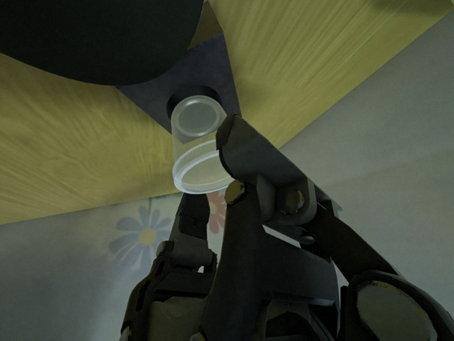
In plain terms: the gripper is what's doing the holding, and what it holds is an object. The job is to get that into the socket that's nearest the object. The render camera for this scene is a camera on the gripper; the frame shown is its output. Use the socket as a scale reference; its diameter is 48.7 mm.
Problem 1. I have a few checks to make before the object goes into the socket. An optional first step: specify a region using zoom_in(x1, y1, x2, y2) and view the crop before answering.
zoom_in(120, 80, 270, 230)
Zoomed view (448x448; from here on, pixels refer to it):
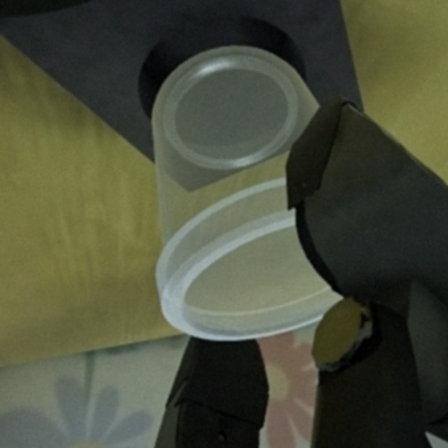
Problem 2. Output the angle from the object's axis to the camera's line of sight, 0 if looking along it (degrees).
42
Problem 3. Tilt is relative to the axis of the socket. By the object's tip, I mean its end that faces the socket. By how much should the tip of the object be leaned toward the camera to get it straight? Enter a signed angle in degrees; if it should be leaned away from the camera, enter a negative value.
7°
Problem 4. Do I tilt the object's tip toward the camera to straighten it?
Yes.
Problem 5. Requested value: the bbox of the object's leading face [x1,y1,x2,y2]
[152, 42, 303, 168]
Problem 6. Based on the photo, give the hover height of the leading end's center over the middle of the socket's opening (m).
0.009
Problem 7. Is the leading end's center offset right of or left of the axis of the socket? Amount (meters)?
0.000 m
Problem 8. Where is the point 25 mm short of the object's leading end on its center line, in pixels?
[255, 179]
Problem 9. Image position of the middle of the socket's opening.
[226, 91]
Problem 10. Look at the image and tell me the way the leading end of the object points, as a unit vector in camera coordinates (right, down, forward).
[-0.33, -0.84, 0.43]
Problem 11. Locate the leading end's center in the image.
[232, 114]
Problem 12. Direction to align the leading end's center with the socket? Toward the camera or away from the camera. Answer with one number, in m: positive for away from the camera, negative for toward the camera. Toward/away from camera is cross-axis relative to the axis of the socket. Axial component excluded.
0.000
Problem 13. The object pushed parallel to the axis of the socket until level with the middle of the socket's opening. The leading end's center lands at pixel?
[225, 91]
